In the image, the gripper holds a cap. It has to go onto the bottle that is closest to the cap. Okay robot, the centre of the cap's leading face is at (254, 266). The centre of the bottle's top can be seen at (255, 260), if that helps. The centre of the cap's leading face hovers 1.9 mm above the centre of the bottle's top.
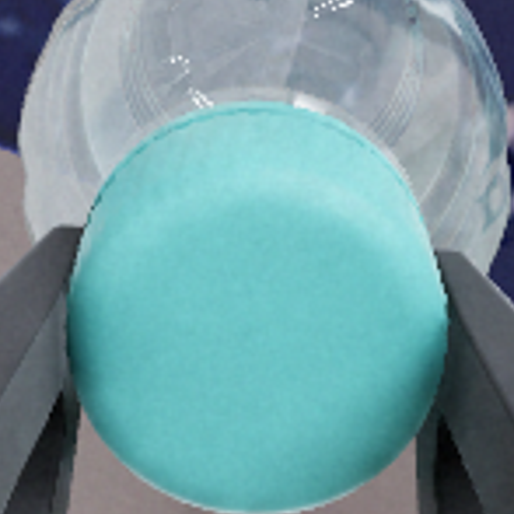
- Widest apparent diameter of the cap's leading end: 347 px
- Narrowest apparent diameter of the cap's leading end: 323 px
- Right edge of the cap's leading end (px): (427, 279)
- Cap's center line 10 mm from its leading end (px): (255, 315)
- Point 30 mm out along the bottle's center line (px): (244, 387)
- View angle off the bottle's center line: 16.6°
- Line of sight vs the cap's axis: 23.4°
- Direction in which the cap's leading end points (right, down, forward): [0.02, -0.20, 0.98]
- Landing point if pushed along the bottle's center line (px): (255, 260)

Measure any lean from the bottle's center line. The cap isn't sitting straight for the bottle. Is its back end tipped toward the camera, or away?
Away

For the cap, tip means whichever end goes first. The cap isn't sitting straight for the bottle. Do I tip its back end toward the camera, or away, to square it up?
Toward

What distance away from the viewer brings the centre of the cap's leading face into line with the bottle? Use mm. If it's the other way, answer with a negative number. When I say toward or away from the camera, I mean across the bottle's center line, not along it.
0.0
